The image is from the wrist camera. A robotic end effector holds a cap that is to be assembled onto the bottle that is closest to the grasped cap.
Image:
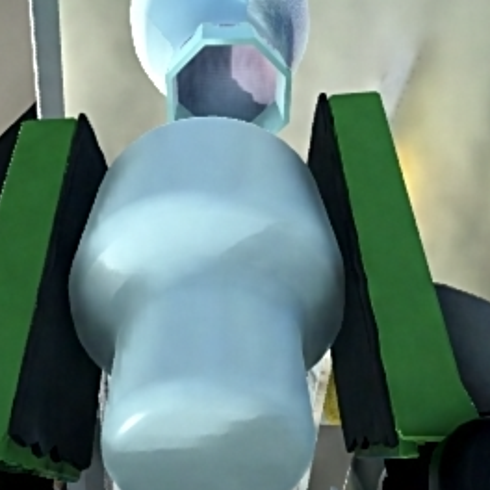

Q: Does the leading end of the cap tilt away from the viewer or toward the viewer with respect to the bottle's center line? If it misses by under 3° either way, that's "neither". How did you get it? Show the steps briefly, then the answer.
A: If it were straight, the cap would be seen about 35° from end-on
It's seen about 36° from end-on
Its rear end leans 36 - 35 = 1° away from the viewer, so its leading end points toward the viewer
Answer: neither
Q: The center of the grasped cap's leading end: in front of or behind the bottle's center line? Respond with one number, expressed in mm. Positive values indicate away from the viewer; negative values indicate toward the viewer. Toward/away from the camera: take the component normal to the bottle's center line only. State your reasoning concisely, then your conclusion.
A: Leading end at (209, 211), bottle at (228, 100)
Gap along the axis ≈ 30.9 mm
Pushed straight on, it lands at (209, 131)
Its miss has a component of 30.5 px away from the viewer
Scale that way ≈ 4.17 px/mm
Offset = 30.5 / 4.17 = 7.3 mm
Answer: 7.3
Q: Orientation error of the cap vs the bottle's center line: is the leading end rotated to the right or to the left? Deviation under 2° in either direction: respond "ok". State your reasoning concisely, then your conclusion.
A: Leading end at (209, 211)
30 mm back along its center line: (209, 396)
If it were straight, that would be at (208, 392)
The difference has a component of 0.3 px to the right
At about 10.26 px/mm, that's 0.3 / 10.26 = 0.0 mm
Its rear end leans asin(0.0 / 30) = 0° that way
Answer: ok
